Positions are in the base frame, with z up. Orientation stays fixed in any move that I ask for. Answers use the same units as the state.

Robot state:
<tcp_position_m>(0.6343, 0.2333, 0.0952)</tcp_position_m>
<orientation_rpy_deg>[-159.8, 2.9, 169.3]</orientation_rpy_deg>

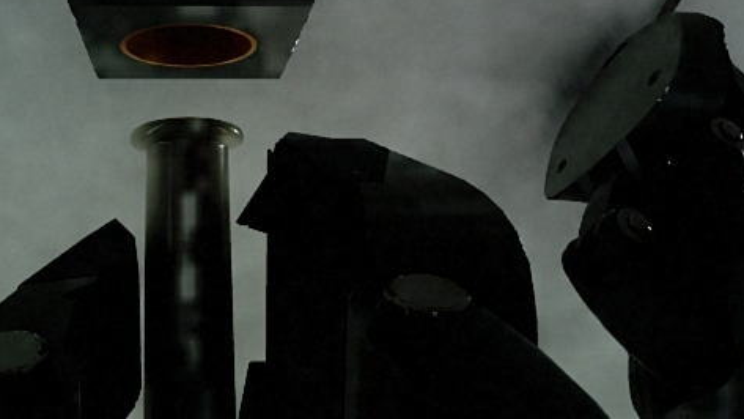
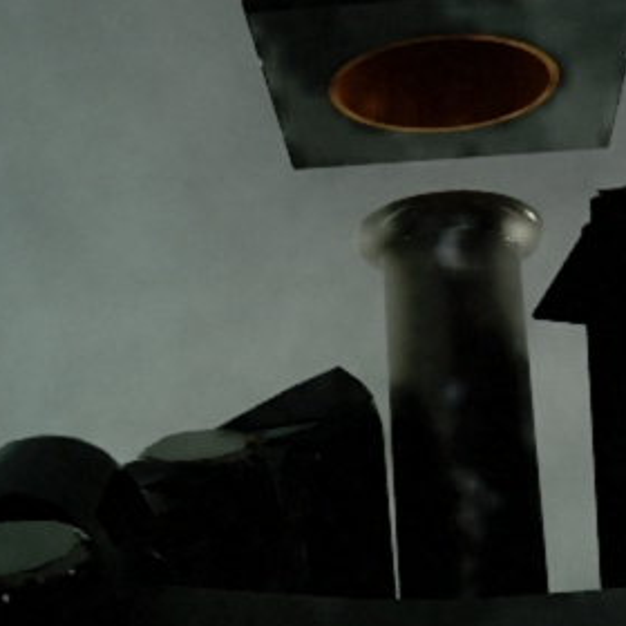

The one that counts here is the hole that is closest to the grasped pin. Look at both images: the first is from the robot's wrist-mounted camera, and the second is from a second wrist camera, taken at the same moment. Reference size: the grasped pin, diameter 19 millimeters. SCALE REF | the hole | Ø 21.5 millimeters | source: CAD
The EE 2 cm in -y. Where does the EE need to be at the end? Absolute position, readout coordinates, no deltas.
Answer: (0.6343, 0.2133, 0.0952)
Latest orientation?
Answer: [-159.8, 2.9, 169.3]
